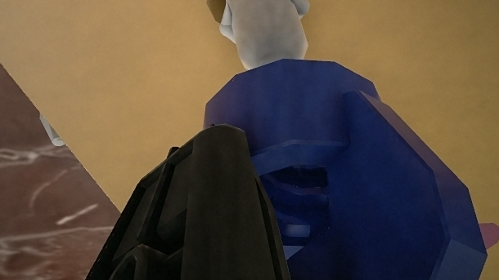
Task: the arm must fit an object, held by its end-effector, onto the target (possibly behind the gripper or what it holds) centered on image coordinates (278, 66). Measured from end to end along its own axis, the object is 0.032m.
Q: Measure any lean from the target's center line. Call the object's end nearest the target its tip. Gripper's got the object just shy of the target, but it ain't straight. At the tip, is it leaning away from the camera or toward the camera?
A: Away
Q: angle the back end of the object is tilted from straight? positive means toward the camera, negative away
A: +2.3°
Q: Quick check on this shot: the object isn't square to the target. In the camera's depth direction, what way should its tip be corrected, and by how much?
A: Toward the camera, 2.3°
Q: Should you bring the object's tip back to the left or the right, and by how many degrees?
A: The left, 6.6°
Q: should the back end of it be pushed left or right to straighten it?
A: right
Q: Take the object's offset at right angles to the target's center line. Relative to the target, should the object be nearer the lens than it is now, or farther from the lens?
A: Farther
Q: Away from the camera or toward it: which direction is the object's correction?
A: Away from the camera.
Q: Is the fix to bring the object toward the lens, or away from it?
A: Away from the lens, 3 mm.
